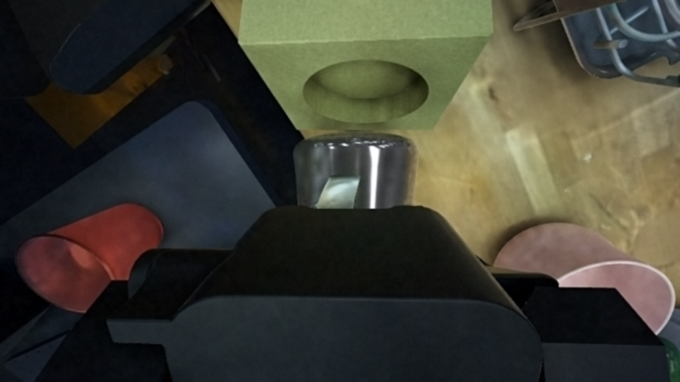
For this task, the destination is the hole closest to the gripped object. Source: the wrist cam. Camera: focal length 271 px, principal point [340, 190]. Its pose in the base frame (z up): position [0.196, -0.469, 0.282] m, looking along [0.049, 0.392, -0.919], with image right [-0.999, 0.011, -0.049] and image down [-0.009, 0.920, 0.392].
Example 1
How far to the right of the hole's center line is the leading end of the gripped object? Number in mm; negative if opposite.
-4.8
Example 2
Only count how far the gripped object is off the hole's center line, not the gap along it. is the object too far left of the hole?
yes
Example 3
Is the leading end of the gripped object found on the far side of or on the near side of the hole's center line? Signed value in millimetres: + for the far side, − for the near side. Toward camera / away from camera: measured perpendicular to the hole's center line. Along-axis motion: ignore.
-3.1
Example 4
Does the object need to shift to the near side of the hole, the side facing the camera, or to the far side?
far
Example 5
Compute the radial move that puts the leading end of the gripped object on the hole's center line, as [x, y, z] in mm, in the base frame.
[-4.8, 1.7, -2.5]
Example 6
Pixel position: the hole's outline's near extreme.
[366, 59]
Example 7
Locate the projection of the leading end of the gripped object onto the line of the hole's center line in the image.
[363, 144]
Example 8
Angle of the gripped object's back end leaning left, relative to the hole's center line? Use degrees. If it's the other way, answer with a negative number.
-1.5
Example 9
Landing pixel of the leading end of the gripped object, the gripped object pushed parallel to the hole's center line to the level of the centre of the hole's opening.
[357, 96]
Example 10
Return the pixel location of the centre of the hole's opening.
[364, 98]
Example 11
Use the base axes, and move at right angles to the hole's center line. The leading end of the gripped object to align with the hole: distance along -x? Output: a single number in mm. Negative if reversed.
4.8
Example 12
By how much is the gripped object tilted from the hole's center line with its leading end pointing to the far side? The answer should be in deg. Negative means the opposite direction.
-9.1
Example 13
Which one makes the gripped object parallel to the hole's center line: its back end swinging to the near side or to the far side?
Near side
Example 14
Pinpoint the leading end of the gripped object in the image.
[355, 142]
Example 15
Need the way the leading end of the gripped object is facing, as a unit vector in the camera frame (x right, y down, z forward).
[0.00, -1.00, 0.00]
